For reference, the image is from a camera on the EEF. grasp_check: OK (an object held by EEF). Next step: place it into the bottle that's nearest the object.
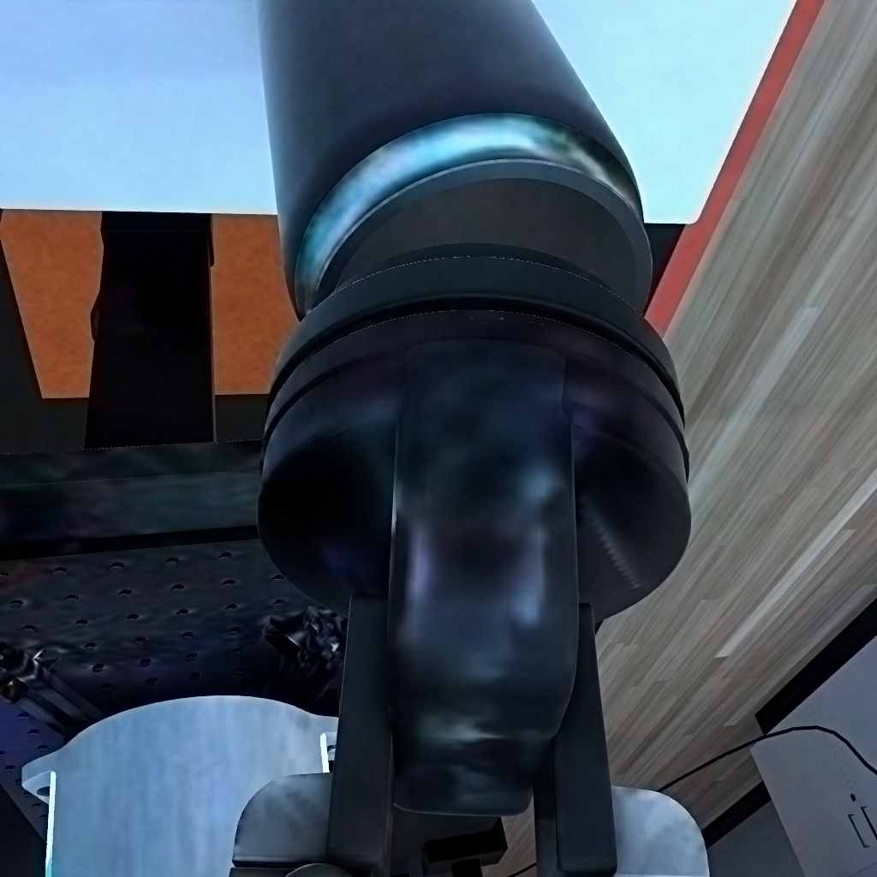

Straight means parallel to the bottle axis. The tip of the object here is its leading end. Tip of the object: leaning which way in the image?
Right
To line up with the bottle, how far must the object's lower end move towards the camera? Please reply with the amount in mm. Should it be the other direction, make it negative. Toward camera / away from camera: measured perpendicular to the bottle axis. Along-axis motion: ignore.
-6.8
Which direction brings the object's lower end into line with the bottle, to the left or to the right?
right
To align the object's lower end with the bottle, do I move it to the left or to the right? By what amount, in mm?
right, 6.6 mm
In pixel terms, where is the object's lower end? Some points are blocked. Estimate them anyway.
(473, 384)
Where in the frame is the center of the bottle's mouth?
(484, 316)
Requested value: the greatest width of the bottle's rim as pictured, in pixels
318 px
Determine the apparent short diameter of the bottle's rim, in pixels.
231 px
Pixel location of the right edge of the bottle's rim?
(637, 266)
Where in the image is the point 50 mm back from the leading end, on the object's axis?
(470, 612)
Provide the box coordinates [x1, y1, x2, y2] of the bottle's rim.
[326, 176, 636, 421]
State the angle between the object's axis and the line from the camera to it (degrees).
47.0°
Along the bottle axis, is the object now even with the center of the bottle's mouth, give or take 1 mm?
no
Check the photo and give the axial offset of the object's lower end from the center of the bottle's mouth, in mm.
24.6 mm
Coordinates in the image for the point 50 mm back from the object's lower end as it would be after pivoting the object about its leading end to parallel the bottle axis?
(539, 605)
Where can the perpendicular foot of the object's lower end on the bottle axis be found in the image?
(511, 396)
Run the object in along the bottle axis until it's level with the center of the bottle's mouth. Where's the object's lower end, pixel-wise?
(449, 304)
